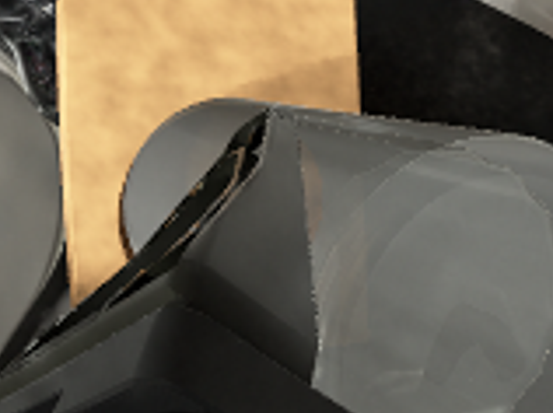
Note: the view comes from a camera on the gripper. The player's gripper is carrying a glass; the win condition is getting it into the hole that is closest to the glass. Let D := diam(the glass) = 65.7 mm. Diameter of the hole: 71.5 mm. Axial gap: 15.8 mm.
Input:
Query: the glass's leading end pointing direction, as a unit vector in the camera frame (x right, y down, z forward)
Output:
[-0.37, 0.00, 0.93]
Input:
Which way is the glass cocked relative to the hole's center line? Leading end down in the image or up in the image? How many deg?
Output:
Up, 3 deg
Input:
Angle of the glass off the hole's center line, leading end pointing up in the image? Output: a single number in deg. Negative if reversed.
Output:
3
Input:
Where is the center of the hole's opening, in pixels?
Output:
[226, 216]
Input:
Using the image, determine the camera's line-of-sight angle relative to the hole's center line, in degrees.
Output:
16 deg
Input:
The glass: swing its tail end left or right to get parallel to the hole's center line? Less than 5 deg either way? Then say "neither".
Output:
neither
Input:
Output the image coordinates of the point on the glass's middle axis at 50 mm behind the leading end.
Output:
[284, 233]
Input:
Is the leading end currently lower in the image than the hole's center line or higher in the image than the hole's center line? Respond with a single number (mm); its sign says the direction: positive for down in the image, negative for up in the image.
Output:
-5.6
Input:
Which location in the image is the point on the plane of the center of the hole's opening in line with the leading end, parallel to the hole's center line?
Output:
[216, 199]
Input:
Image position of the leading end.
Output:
[228, 203]
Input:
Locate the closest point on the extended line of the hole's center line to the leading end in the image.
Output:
[239, 221]
